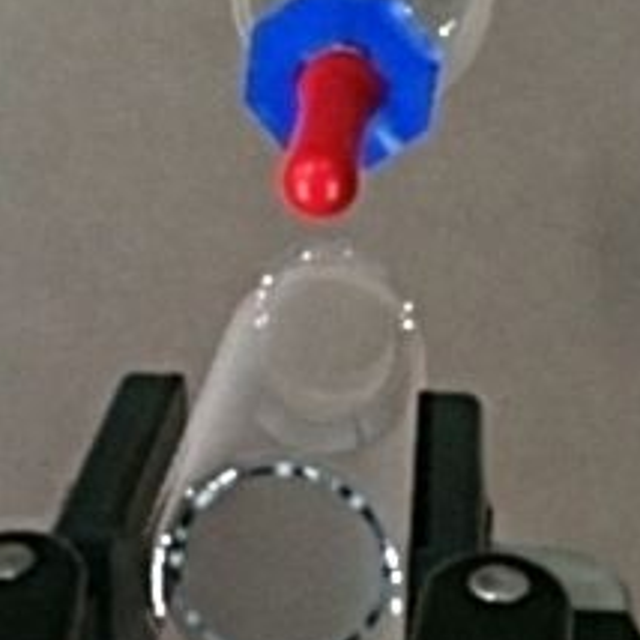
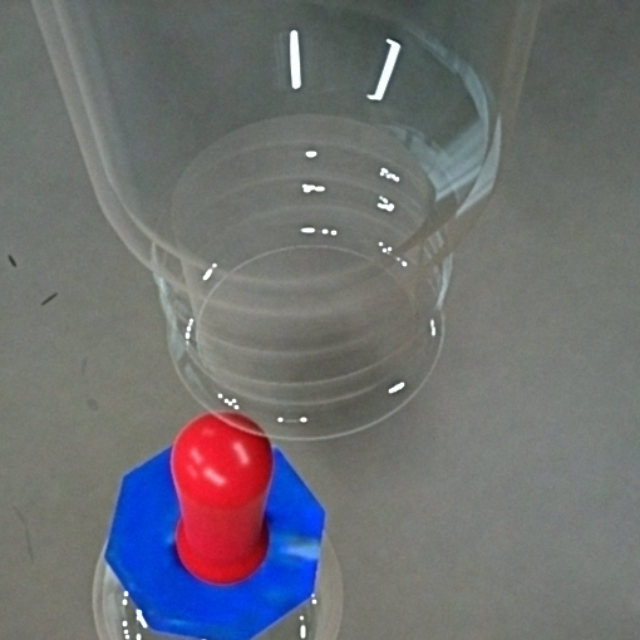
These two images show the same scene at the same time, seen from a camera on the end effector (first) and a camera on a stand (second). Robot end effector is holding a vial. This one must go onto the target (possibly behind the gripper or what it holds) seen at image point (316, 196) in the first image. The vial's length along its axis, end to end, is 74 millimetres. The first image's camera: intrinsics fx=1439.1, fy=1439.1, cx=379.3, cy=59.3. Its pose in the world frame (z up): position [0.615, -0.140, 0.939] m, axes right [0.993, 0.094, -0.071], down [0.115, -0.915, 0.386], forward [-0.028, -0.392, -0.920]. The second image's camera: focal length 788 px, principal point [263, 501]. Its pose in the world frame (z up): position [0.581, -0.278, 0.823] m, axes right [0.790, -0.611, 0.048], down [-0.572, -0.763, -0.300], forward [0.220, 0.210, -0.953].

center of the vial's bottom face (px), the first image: [333, 314]
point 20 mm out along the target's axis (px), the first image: [301, 260]
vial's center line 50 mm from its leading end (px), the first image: [300, 471]
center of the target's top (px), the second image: [223, 446]
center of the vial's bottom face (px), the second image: [305, 330]
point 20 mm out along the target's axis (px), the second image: [222, 367]
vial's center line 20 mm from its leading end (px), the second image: [294, 122]
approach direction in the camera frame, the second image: [-0.05, 0.30, 0.95]
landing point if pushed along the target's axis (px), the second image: [283, 445]
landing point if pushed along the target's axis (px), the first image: [350, 223]
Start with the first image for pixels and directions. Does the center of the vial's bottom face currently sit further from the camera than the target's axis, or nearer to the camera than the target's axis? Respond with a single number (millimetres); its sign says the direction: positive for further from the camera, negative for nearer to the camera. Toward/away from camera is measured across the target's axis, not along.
4
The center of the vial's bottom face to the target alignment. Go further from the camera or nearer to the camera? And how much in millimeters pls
nearer, 4 mm
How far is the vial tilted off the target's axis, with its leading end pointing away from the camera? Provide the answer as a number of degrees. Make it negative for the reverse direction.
12.9
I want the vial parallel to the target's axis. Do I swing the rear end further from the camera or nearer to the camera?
further
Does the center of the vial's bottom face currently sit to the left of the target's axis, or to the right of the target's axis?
right
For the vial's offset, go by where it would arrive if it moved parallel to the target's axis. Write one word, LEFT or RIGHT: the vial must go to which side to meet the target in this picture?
LEFT
